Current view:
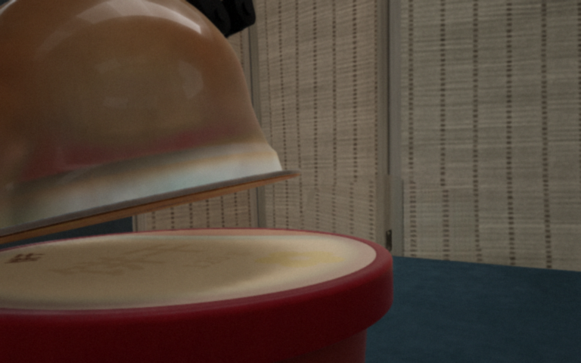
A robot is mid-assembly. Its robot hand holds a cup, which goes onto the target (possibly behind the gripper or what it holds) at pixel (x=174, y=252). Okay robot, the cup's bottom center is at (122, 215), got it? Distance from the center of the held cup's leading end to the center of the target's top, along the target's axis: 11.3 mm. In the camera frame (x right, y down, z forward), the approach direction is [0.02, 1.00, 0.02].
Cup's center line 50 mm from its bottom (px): (81, 32)
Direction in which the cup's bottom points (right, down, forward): [0.22, 0.97, -0.01]
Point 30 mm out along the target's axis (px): (171, 145)
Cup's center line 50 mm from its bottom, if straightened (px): (117, 25)
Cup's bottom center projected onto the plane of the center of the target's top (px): (124, 258)
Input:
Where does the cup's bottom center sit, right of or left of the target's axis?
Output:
Left
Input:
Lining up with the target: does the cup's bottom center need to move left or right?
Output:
Right
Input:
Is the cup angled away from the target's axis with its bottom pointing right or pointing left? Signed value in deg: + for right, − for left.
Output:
+10.6
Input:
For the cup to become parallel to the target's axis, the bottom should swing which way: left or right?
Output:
Left
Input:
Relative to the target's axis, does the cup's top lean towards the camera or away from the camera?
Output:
Away
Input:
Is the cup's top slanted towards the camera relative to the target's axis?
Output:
No
